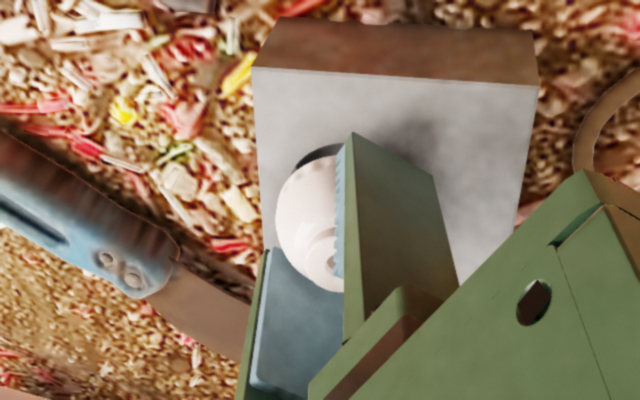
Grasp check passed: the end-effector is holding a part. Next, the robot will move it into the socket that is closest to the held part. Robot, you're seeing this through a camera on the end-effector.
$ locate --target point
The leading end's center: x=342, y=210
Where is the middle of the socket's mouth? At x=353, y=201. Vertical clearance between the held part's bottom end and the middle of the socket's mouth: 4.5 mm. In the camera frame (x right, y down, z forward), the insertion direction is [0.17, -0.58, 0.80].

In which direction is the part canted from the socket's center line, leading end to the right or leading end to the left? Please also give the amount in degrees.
left, 7°
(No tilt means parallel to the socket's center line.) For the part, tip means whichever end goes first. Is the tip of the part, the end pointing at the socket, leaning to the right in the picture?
No
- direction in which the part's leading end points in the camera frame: [0.04, -0.57, 0.82]
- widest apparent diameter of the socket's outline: 137 px
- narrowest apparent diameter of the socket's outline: 110 px
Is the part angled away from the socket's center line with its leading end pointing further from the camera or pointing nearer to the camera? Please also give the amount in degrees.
further, 2°
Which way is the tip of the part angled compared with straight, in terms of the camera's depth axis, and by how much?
Away from the camera, 2°
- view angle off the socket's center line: 37°
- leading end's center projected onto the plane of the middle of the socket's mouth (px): x=345, y=200
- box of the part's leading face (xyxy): [277, 154, 408, 260]
